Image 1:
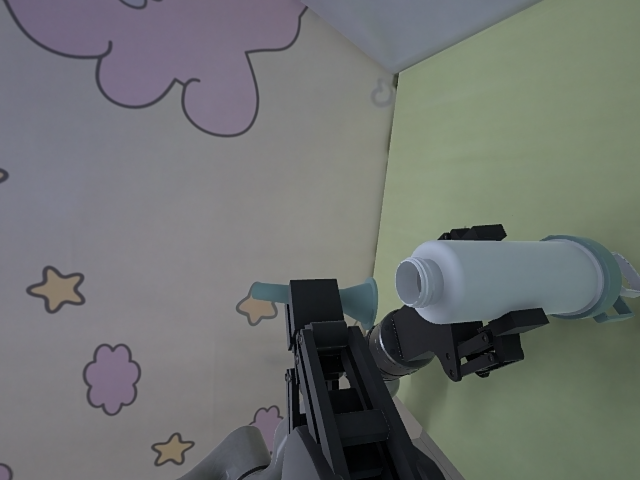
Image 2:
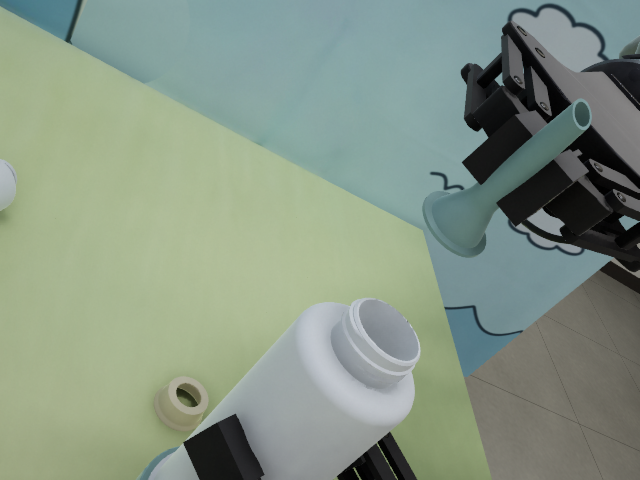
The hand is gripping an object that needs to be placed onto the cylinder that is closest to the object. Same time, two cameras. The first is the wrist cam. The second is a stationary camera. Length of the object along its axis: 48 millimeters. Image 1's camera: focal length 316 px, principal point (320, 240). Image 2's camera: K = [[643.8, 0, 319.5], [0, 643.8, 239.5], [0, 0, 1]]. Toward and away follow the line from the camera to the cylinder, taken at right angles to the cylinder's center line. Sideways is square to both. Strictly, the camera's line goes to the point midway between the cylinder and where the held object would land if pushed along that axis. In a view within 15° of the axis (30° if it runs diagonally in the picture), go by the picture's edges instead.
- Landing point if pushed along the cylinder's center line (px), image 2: (389, 291)
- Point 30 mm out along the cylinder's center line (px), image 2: (460, 259)
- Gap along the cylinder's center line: 29.7 mm
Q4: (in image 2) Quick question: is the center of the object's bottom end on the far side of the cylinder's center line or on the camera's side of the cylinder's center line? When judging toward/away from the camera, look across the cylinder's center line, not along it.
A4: Far side
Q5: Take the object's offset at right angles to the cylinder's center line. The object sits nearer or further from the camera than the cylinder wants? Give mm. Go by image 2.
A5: Further, 15.3 mm.
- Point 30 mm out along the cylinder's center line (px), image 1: (352, 283)
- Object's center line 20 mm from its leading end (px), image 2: (503, 182)
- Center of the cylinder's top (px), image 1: (407, 282)
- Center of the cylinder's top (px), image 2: (389, 329)
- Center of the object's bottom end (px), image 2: (453, 224)
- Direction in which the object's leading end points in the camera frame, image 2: [-0.50, 0.53, 0.68]
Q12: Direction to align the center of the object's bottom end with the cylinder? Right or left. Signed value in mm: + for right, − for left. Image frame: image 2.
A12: +7.8
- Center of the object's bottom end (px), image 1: (369, 303)
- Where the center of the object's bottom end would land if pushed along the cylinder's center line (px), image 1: (428, 300)
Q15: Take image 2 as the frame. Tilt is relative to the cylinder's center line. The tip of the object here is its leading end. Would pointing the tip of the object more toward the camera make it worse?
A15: No
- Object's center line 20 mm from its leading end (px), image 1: (322, 298)
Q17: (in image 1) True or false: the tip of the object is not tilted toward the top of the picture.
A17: True
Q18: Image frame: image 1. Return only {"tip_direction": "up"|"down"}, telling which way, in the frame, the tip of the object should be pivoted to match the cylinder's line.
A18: {"tip_direction": "up"}
